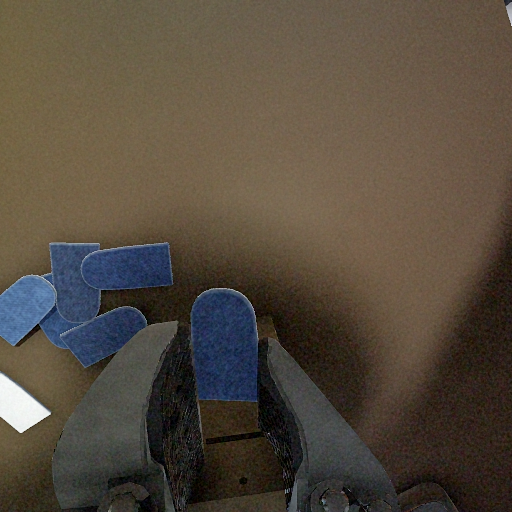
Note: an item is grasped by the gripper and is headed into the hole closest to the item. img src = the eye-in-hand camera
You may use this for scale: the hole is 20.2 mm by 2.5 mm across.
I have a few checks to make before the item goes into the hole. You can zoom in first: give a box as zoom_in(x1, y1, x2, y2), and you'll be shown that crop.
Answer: zoom_in(70, 200, 360, 490)
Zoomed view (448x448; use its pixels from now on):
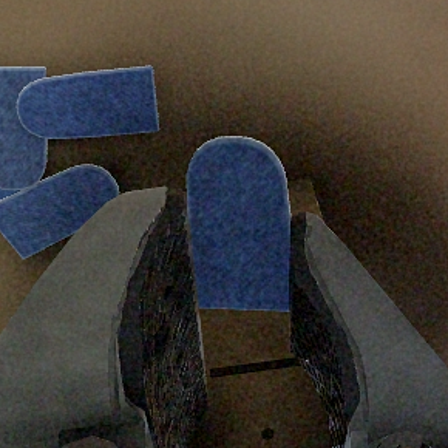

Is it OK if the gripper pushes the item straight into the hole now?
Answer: Not yet. Roll the item 13° counterclockwise, as seen from its rear end. Move the item 1.5 mm right and 2.3 mm away from the camera. Then push it straight in.

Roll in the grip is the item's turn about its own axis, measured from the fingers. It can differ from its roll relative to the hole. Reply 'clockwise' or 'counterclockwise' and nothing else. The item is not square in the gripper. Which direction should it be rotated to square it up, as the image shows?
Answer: counterclockwise

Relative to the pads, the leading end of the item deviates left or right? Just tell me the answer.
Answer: right

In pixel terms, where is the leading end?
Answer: [246, 307]

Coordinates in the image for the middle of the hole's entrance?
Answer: [258, 366]

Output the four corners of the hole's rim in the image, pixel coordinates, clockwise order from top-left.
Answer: [209, 368], [306, 355], [308, 364], [209, 378]

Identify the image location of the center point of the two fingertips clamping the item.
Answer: [240, 220]

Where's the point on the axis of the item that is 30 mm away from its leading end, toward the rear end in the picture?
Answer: [235, 172]

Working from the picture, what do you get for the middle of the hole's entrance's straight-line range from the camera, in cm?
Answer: 16.1 cm

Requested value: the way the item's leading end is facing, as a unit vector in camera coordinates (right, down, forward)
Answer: [0.04, 0.92, 0.40]

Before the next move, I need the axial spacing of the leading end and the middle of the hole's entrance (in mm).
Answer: 17.4 mm

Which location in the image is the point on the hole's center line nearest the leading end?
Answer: [253, 298]

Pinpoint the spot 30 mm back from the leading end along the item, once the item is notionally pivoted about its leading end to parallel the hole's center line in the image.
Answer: [234, 172]

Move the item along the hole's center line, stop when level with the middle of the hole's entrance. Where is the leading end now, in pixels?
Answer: [252, 376]
